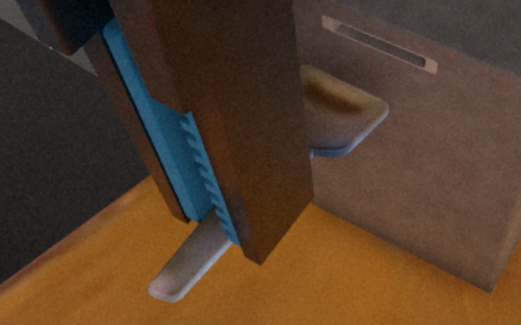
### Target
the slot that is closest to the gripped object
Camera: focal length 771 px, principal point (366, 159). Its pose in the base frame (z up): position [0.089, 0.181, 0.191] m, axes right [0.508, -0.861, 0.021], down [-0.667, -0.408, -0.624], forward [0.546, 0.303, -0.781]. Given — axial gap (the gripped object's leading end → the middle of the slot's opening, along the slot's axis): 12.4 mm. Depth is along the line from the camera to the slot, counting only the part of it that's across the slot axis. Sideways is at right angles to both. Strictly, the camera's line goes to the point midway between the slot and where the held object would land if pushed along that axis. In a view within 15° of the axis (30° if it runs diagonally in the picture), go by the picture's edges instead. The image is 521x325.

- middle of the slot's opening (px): (378, 44)
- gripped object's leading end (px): (347, 83)
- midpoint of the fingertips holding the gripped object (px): (242, 202)
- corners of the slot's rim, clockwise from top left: (332, 19), (426, 58), (424, 69), (332, 30)
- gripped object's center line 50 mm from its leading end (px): (193, 253)
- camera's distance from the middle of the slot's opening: 16.9 cm
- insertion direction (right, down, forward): [0.51, -0.67, 0.55]
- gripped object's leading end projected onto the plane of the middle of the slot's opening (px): (376, 48)
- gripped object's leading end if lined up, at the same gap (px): (348, 79)
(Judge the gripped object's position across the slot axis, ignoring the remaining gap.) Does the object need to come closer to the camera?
Yes.
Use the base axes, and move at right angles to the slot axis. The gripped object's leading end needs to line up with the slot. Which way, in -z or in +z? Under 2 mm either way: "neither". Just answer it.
neither
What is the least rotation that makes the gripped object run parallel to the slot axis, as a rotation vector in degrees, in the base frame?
[0, -1, 1]
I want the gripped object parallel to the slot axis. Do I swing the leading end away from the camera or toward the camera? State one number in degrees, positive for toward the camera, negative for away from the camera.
1
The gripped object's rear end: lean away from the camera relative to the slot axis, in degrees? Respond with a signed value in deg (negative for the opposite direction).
-1
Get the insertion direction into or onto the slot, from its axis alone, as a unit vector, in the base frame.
[1.00, 0.00, 0.00]
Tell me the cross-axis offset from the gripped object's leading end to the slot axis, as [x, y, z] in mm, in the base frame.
[0.0, -0.3, 1.5]
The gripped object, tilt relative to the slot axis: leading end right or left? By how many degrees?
right, 1°
